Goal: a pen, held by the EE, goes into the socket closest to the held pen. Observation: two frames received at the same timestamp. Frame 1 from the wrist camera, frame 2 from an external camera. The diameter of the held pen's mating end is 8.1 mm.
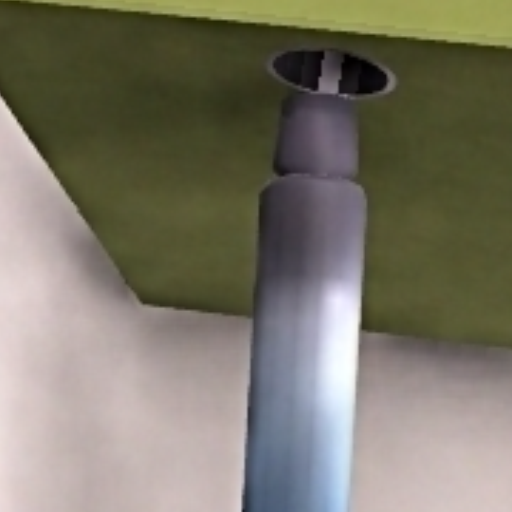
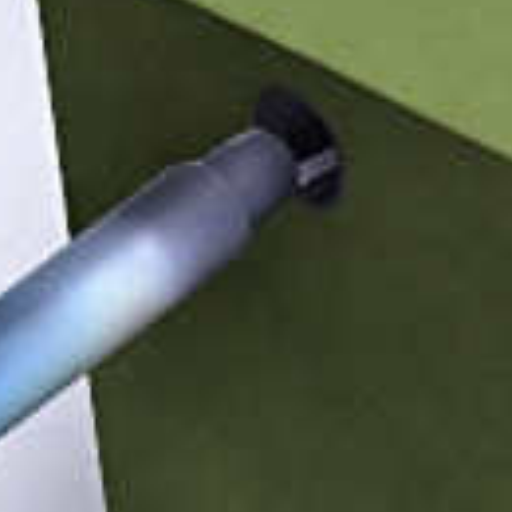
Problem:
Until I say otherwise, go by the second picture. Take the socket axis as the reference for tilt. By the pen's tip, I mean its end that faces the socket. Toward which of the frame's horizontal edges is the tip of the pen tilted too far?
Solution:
Toward the top edge
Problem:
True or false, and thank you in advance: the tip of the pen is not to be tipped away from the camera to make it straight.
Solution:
True
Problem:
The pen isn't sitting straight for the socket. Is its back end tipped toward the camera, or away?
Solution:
Toward
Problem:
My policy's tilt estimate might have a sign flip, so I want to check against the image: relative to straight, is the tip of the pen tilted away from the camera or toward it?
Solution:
The tip is tilted away from the camera.
